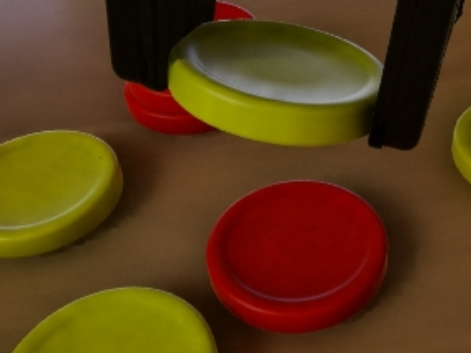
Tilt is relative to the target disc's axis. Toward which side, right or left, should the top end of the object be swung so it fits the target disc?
left
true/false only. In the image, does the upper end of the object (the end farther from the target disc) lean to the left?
false
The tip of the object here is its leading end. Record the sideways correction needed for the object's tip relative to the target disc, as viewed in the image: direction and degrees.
Right, 13°
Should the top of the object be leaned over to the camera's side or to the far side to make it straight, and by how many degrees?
To the camera's side, 9 degrees.
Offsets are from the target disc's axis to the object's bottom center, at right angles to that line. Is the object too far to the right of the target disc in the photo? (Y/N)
N
